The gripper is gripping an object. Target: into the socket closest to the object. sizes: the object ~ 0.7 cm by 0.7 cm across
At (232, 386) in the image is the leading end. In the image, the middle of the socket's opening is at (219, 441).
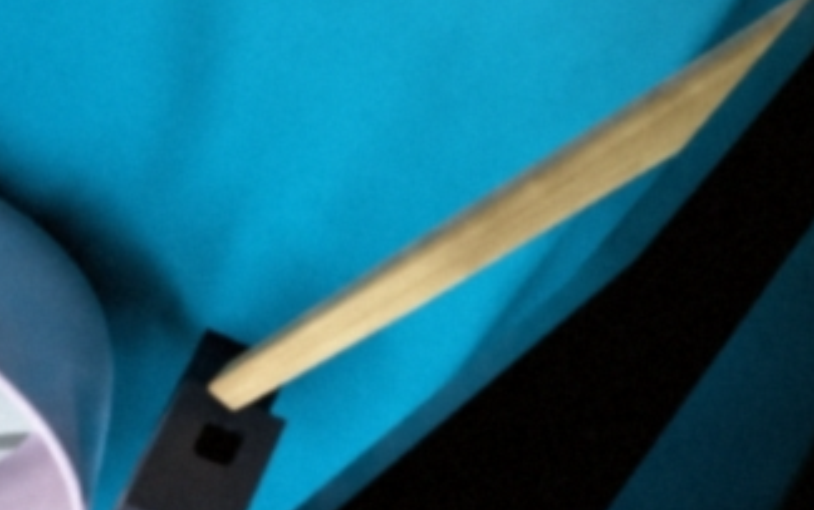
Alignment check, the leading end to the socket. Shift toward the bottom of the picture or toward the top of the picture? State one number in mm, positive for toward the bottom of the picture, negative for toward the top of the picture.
9
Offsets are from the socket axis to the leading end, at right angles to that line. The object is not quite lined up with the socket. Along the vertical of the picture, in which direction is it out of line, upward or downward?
Upward
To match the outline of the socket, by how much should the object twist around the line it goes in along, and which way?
Anticlockwise, 14.8°.
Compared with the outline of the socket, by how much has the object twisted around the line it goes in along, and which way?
Clockwise, 14.8°.
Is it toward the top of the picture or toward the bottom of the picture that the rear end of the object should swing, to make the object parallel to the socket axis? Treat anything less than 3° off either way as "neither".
up
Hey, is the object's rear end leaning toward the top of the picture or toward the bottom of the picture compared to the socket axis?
down
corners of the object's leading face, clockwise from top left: (230, 359), (259, 383), (234, 412), (205, 389)
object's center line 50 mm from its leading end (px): (297, 345)
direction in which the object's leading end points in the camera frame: [-0.50, 0.31, 0.81]
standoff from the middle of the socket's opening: 6 mm
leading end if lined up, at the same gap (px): (227, 431)
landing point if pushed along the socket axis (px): (224, 397)
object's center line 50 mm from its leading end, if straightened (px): (304, 284)
